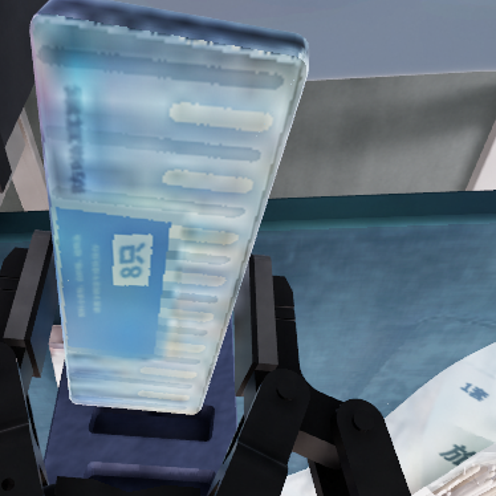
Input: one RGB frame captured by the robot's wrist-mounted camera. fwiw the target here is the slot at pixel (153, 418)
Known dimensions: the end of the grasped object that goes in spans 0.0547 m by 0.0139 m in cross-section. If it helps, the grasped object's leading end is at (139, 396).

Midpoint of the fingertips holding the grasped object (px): (151, 268)
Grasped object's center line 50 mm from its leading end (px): (147, 323)
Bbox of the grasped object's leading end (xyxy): [75, 379, 200, 415]
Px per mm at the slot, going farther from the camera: 1.9
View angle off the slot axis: 27 deg
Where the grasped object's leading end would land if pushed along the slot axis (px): (135, 434)
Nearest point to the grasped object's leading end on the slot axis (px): (158, 380)
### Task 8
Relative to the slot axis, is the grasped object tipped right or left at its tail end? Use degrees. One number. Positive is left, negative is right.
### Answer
-1
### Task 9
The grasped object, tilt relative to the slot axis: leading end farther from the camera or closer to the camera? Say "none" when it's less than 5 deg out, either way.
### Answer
none
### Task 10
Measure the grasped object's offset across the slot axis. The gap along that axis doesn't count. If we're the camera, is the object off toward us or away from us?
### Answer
toward us
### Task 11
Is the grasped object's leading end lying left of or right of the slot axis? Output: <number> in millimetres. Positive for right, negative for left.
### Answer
-7
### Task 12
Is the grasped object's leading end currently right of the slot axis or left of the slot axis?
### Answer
Left
